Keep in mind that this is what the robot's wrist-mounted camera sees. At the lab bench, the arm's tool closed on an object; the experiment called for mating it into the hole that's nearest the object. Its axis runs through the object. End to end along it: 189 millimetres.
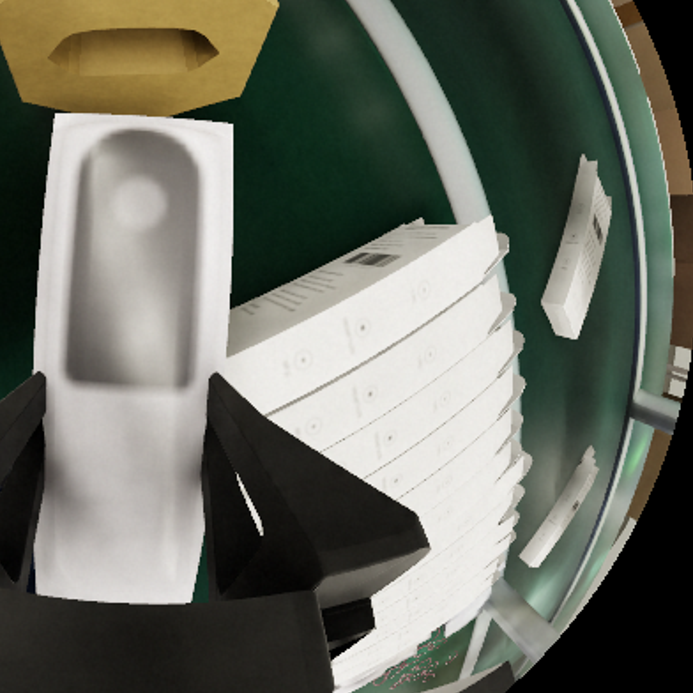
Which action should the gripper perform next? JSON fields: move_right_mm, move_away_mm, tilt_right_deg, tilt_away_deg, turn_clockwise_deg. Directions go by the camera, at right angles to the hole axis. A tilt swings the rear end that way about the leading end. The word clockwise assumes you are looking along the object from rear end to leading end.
{"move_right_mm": -1.8, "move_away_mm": -2.9, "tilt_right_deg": 6, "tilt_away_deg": -8, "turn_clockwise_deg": 0}
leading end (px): (144, 116)
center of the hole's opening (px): (133, 52)
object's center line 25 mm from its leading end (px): (139, 196)
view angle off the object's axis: 64 deg
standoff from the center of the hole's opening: 24 mm
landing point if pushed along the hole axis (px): (139, 58)
